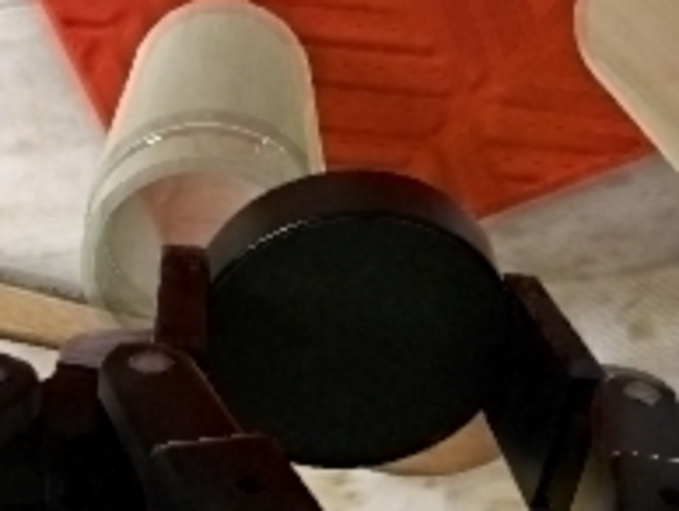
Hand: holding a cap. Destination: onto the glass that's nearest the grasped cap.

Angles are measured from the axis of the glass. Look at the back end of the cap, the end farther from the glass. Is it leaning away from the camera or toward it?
Away

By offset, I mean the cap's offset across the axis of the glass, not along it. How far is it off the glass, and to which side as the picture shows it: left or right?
24.4 mm to the right

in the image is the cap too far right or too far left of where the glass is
too far right

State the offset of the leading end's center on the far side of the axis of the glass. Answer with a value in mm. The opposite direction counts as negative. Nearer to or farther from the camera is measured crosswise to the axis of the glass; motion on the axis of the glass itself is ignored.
-3.4

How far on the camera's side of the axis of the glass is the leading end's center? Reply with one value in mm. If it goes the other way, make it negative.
3.4

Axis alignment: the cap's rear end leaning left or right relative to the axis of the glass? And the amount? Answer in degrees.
1° right

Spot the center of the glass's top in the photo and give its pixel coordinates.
[202, 271]

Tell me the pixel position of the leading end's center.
[347, 306]

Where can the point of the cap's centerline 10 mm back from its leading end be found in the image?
[352, 344]

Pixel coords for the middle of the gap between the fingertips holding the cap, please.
[341, 309]

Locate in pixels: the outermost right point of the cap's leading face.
[500, 299]

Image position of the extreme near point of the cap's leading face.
[351, 168]

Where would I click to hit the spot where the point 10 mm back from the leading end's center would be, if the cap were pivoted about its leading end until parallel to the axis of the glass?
[351, 340]

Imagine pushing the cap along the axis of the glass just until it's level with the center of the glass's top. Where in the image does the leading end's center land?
[340, 252]

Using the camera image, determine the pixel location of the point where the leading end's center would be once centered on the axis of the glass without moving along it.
[197, 326]
